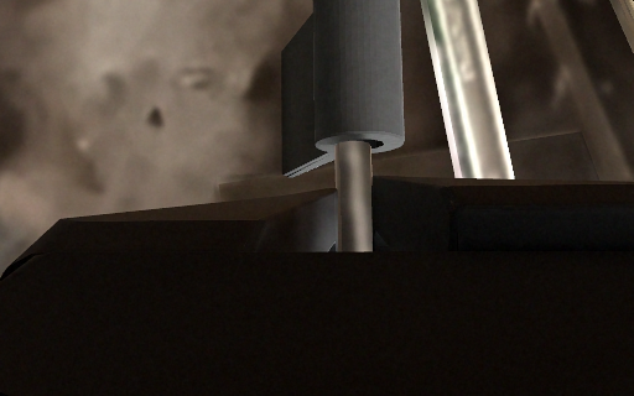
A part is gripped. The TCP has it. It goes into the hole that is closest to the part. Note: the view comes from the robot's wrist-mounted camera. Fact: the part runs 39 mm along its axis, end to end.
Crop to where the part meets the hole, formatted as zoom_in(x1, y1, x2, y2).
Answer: zoom_in(240, 70, 440, 270)
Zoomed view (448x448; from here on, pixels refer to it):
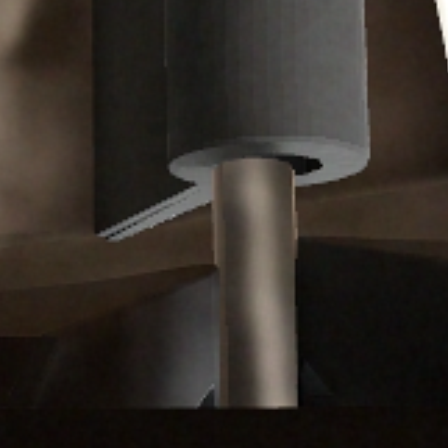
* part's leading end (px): [252, 170]
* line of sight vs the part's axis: 72.3 deg
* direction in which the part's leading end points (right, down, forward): [-0.02, -0.98, 0.22]
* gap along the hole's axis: 2 mm

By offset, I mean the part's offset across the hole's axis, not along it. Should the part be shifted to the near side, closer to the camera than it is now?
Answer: No

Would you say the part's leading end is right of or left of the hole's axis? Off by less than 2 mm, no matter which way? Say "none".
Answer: none

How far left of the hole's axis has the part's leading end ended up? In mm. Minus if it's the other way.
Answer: 1
